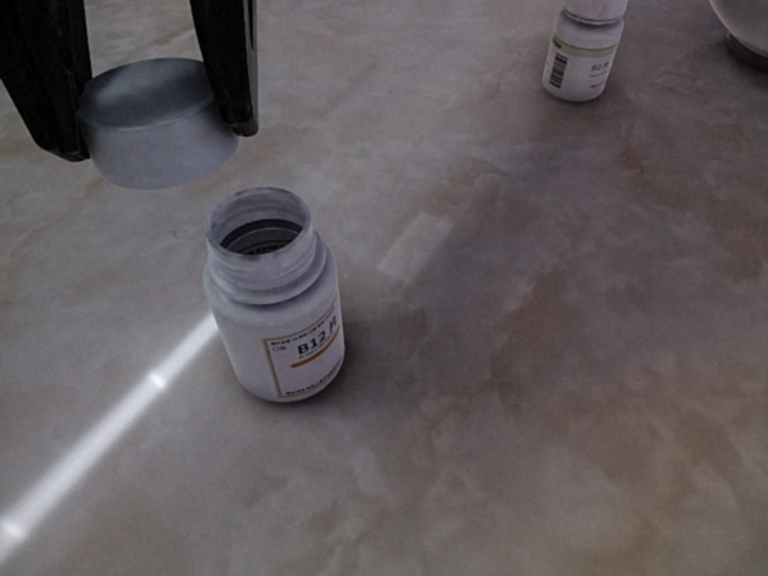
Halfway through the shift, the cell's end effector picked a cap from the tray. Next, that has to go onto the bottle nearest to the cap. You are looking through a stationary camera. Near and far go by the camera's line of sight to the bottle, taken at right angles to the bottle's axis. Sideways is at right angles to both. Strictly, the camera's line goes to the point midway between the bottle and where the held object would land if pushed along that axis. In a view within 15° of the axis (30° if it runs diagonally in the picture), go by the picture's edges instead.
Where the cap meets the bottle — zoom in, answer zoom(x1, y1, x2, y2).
zoom(20, 0, 380, 360)
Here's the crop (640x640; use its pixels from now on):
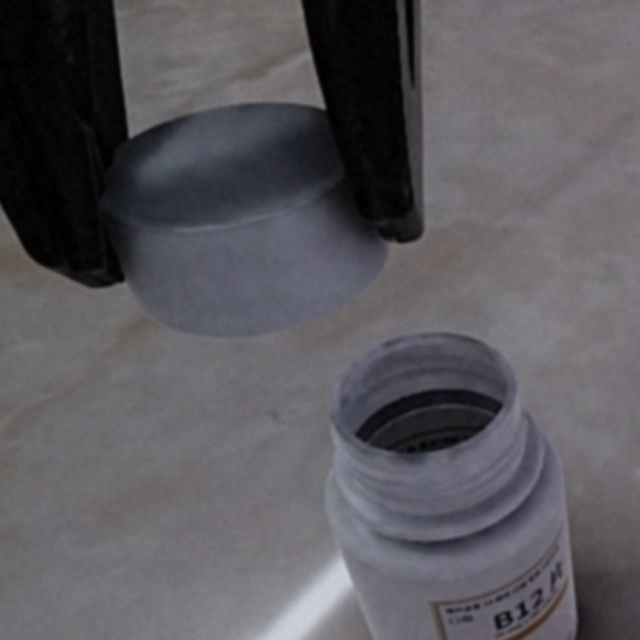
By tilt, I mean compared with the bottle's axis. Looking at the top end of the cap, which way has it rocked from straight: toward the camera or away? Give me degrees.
Away from the camera, 4°
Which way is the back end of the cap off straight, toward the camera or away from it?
Away from the camera, by 4°.
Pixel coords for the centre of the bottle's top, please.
(423, 391)
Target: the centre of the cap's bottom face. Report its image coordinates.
(265, 263)
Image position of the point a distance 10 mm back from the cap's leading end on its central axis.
(236, 183)
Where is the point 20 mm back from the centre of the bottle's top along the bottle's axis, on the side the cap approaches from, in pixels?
(393, 264)
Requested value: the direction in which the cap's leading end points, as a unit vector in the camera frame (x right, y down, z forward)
[0.03, 0.69, 0.72]
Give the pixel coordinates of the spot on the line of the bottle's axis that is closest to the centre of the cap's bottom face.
(392, 259)
